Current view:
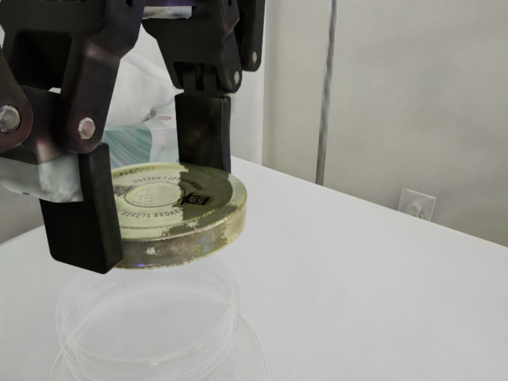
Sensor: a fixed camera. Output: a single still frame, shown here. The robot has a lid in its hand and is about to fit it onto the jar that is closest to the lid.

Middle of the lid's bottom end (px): (158, 218)
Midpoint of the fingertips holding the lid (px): (160, 227)
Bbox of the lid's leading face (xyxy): [61, 183, 247, 270]
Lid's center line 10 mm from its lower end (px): (156, 194)
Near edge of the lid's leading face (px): (166, 268)
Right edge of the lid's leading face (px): (244, 208)
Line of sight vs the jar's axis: 49°
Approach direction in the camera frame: [-0.02, 0.88, 0.47]
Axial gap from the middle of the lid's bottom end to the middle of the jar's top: 15.7 mm
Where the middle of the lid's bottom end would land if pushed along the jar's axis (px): (162, 253)
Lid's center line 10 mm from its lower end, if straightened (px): (155, 194)
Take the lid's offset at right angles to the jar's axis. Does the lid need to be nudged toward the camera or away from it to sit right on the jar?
Toward it
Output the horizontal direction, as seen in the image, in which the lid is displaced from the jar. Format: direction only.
right
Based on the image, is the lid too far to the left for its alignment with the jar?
No
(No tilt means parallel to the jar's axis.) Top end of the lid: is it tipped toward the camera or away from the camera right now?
away
